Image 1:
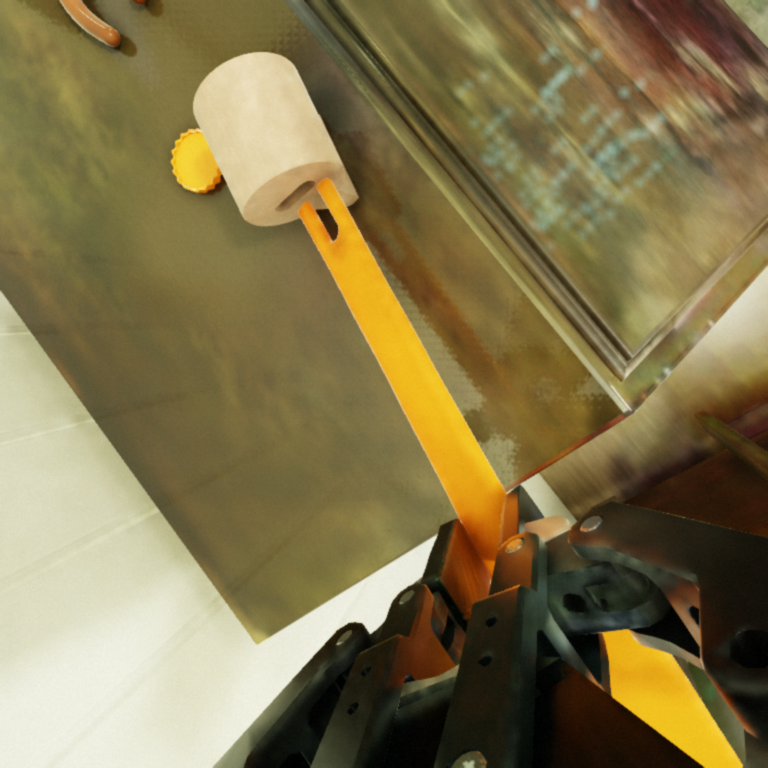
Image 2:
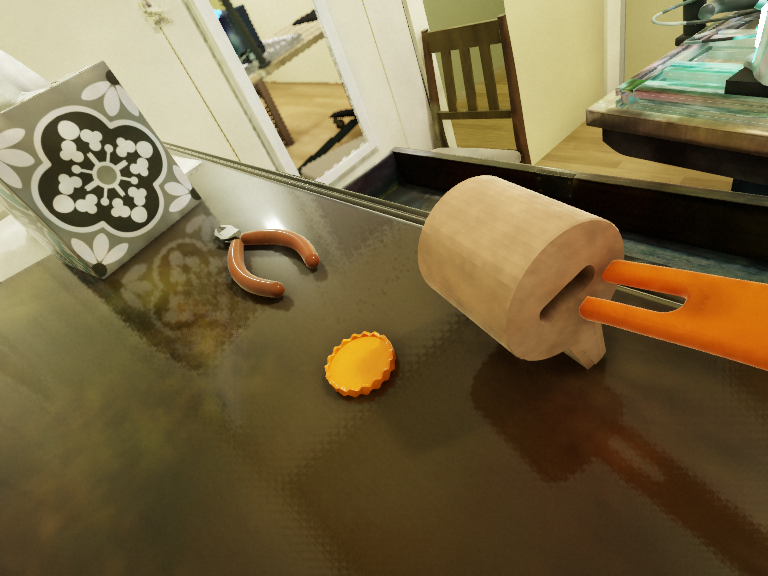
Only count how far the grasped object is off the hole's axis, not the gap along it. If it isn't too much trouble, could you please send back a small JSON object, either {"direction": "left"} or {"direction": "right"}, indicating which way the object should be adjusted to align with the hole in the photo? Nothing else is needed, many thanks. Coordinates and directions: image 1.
{"direction": "left"}
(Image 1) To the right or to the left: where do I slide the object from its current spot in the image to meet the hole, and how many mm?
To the left, 7.3 mm
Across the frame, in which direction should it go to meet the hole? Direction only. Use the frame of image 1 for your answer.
left
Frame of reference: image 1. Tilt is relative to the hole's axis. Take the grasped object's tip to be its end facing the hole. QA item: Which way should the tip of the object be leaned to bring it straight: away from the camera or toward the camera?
The tip should be leaned 15° toward the camera.
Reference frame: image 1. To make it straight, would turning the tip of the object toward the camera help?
Yes
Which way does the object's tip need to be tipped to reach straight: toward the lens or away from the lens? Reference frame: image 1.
Toward the lens, by 15°.
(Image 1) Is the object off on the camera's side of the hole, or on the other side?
the camera's side
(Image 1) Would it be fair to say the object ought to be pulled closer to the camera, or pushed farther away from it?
pushed
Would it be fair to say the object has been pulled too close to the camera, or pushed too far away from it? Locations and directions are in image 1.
pulled
